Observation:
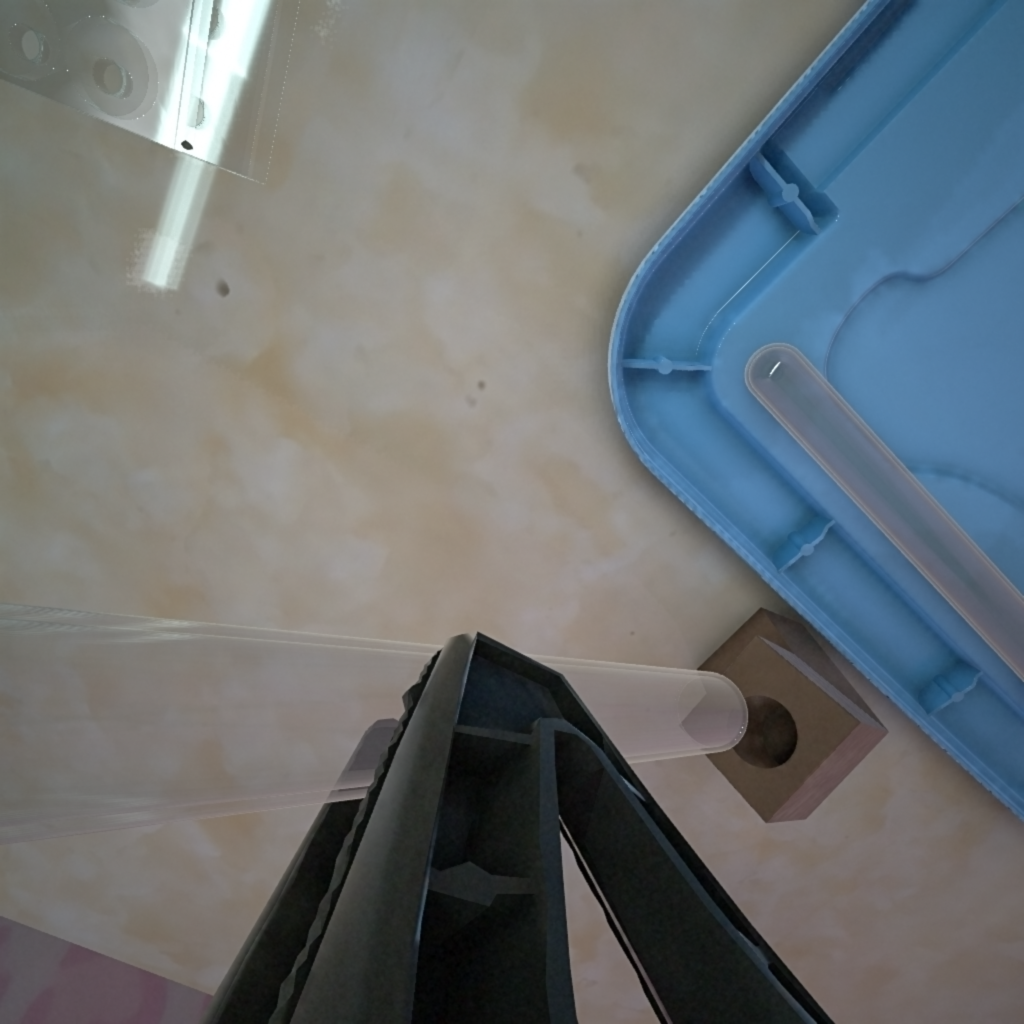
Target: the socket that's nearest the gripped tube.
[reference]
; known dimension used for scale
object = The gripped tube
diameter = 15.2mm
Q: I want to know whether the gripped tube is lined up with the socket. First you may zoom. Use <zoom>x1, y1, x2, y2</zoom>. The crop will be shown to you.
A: <zoom>540, 580, 880, 920</zoom>
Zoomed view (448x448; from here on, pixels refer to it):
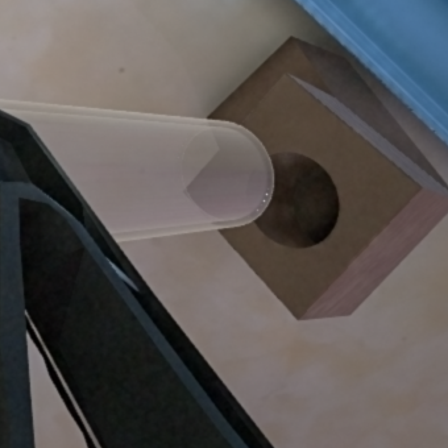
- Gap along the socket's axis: 28.0 mm
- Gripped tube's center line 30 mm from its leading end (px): (124, 173)
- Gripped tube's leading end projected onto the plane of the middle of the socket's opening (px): (289, 188)
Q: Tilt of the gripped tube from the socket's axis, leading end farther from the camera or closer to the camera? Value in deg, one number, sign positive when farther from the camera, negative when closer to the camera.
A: 1
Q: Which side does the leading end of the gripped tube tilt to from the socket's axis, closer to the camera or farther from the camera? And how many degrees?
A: Farther, 1°
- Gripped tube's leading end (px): (223, 172)
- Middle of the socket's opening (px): (291, 199)
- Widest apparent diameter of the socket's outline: 101 px
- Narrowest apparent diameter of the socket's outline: 88 px
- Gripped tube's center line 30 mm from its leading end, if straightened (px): (122, 149)
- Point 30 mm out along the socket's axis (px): (218, 184)
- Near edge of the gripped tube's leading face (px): (274, 183)
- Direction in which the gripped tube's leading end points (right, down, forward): [0.65, 0.24, 0.72]
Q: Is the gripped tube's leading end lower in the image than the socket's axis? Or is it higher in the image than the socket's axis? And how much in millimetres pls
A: Higher, 1.8 mm
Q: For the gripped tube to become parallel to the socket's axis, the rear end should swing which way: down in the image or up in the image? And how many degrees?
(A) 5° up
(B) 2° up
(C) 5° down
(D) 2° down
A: A
